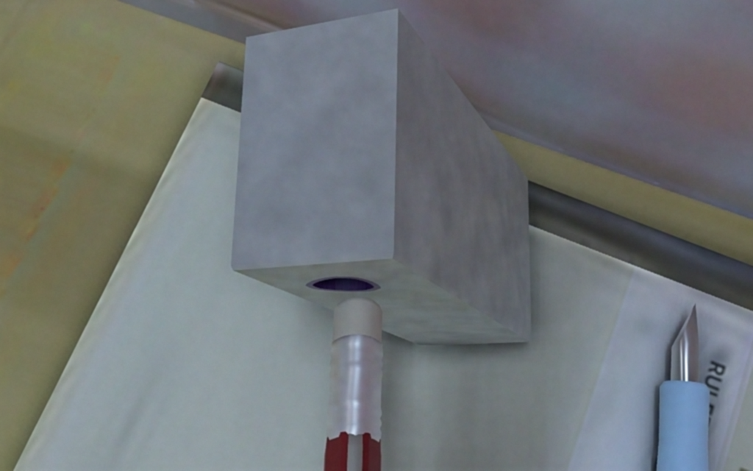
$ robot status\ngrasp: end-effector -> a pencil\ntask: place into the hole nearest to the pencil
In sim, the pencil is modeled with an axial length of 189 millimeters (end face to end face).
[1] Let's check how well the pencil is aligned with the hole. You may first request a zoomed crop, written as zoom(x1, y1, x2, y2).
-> zoom(260, 240, 460, 440)
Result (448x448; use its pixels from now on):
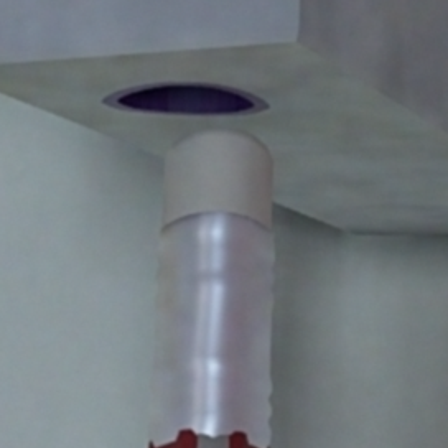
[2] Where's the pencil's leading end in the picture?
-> (220, 143)
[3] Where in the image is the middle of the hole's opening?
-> (186, 100)
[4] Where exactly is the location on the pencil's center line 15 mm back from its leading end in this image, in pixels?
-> (212, 380)
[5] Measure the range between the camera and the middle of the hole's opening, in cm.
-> 12.4 cm
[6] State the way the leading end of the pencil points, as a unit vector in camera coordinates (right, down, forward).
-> [0.02, -0.89, 0.45]
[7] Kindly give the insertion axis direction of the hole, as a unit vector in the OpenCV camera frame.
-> [0.02, -0.97, 0.26]
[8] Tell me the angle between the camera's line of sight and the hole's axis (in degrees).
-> 78°
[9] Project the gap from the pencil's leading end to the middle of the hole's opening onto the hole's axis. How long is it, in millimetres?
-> 3 mm
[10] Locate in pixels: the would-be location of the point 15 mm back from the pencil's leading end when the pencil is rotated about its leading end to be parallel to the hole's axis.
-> (213, 389)
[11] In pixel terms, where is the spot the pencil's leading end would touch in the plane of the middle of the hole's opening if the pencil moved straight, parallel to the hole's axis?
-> (221, 101)
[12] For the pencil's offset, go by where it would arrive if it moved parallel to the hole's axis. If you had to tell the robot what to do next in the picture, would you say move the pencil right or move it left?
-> I'd say move it left.
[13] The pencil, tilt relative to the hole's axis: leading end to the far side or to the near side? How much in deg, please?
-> Far side, 12°
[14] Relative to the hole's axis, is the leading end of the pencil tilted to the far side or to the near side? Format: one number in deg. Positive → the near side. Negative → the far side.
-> -12
